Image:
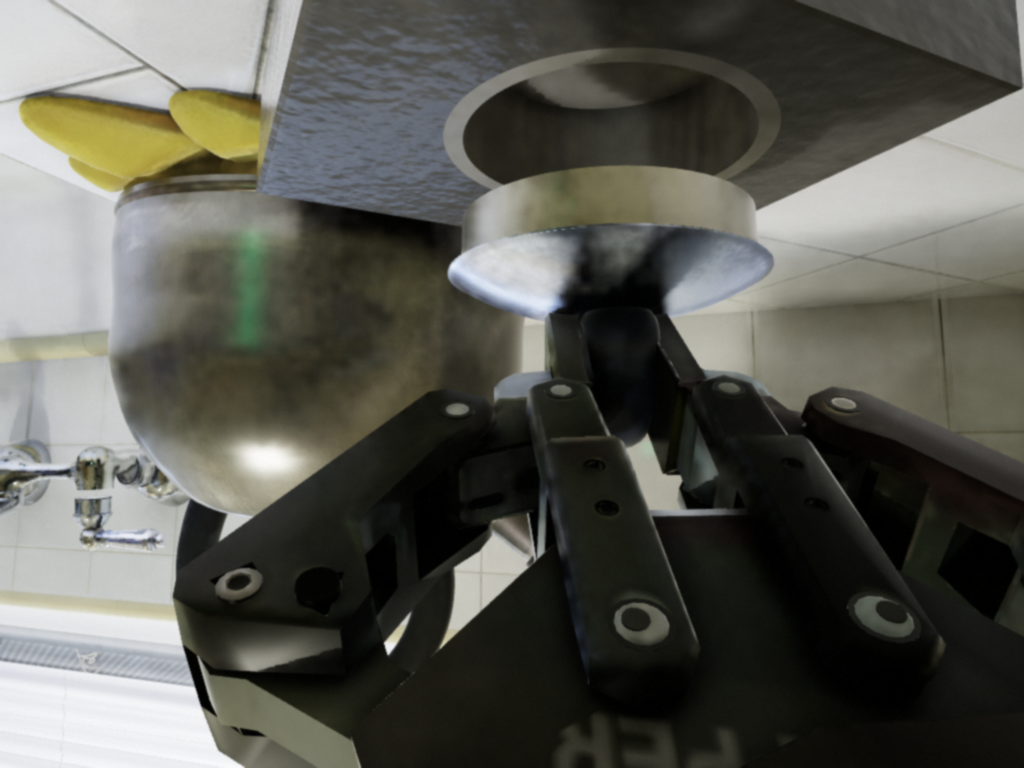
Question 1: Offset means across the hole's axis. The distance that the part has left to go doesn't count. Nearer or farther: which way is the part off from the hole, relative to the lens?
Nearer
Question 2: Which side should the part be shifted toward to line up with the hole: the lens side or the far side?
the far side
